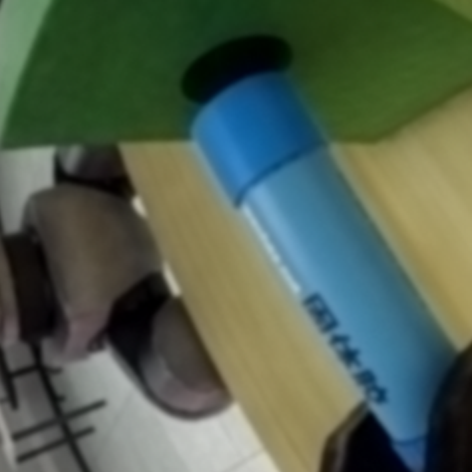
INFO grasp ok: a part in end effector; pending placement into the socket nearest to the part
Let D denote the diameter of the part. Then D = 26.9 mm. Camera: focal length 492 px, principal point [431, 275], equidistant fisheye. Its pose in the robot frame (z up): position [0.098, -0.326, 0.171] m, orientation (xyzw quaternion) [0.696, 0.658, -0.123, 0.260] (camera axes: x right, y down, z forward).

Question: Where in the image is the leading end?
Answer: [239, 107]
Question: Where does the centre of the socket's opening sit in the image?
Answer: [237, 72]
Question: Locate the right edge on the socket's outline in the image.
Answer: [294, 53]
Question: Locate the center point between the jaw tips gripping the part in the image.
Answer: [436, 356]
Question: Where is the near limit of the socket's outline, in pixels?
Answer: [228, 40]
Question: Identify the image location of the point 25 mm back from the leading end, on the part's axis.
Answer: [292, 193]
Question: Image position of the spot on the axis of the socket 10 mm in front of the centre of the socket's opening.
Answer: [248, 107]
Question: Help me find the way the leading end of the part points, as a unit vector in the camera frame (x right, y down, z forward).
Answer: [-0.54, -0.84, -0.10]
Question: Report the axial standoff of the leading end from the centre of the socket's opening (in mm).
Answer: 7.5
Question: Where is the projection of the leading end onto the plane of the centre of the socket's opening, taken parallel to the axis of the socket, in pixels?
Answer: [231, 81]
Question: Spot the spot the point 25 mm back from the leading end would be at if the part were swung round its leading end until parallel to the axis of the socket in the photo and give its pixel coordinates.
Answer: [271, 202]
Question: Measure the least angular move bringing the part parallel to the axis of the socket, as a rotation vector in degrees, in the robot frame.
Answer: [4, -10, -6]
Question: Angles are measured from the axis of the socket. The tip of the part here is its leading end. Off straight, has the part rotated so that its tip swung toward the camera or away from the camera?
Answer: Toward the camera
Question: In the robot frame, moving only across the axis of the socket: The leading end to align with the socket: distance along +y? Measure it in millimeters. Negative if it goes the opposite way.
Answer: 3.6
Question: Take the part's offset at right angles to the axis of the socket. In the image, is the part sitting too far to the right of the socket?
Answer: No
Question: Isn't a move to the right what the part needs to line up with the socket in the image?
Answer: Yes
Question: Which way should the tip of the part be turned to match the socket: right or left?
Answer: Right
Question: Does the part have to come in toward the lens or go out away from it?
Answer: in
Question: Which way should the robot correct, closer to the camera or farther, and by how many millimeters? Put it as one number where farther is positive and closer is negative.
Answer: -3.4 mm
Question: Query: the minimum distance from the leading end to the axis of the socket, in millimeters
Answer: 3.9
